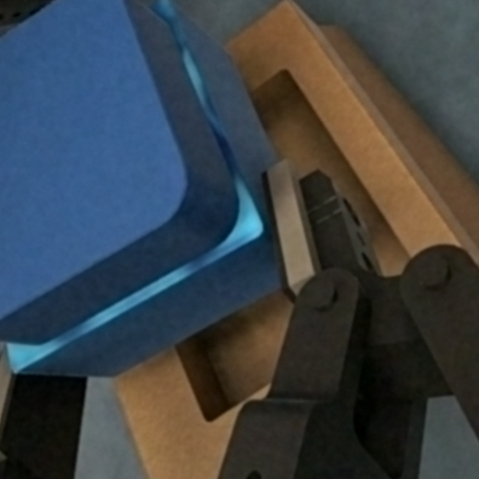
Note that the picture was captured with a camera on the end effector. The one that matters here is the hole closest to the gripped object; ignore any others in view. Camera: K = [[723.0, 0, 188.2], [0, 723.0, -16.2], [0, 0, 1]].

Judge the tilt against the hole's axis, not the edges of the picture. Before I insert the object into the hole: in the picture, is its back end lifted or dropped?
Lifted
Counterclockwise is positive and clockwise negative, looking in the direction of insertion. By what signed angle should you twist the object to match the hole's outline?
+5°
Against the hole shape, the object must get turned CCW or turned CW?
CCW
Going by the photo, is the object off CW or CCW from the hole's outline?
It's off 5° CW.
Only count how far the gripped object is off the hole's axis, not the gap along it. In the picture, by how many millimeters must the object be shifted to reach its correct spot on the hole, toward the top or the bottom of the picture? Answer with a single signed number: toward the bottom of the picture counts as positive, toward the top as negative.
+1.5 mm
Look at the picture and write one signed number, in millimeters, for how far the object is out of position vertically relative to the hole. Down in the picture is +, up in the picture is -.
-1.5 mm
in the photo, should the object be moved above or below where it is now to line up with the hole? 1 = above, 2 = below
2
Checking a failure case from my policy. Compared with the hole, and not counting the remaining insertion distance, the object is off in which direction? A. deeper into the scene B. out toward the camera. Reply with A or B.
A
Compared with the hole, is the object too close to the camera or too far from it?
Too far
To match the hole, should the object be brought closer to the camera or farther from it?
Closer
